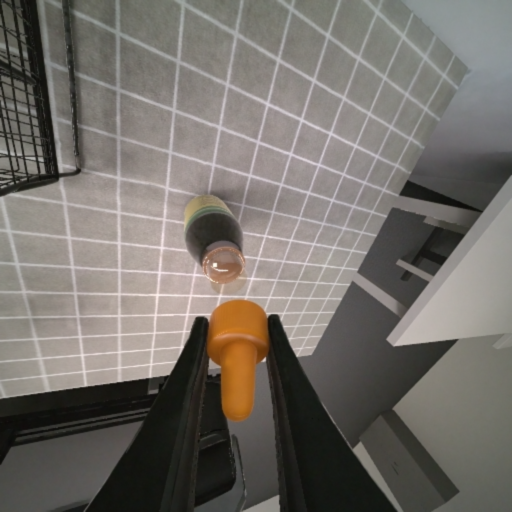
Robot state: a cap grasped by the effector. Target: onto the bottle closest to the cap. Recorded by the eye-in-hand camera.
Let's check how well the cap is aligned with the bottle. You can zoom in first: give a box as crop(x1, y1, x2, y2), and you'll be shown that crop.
crop(80, 170, 360, 450)
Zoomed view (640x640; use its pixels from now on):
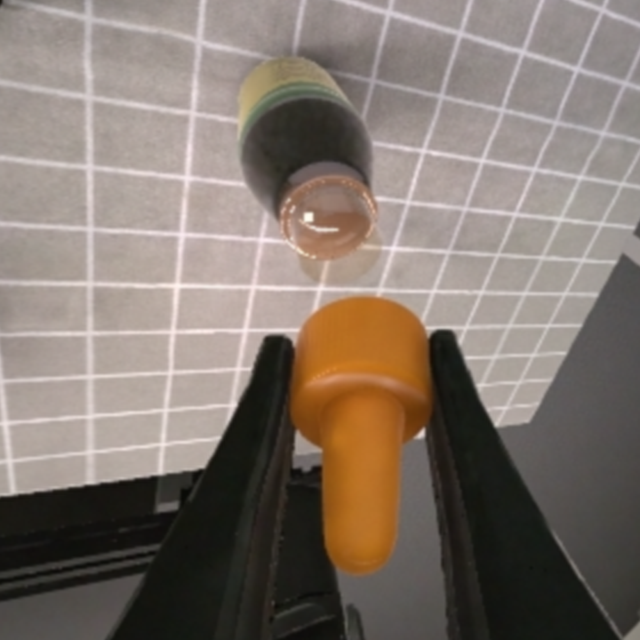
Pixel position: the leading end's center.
(363, 344)
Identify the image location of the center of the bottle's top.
(332, 224)
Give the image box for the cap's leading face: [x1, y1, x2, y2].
[296, 294, 427, 389]
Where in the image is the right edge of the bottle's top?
(371, 211)
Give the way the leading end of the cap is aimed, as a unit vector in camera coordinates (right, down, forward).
[-0.07, -0.47, 0.88]
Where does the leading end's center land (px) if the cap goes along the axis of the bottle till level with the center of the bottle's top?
(331, 245)
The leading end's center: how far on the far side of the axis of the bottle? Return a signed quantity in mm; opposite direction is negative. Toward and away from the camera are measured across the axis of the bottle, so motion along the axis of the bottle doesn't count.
7
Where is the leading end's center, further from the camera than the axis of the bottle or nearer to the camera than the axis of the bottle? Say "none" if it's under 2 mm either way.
Further
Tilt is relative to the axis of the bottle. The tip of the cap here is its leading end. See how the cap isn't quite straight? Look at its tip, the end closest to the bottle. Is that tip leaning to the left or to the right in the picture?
Right
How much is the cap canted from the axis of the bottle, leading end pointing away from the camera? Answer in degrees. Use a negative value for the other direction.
4
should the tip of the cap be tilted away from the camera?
no
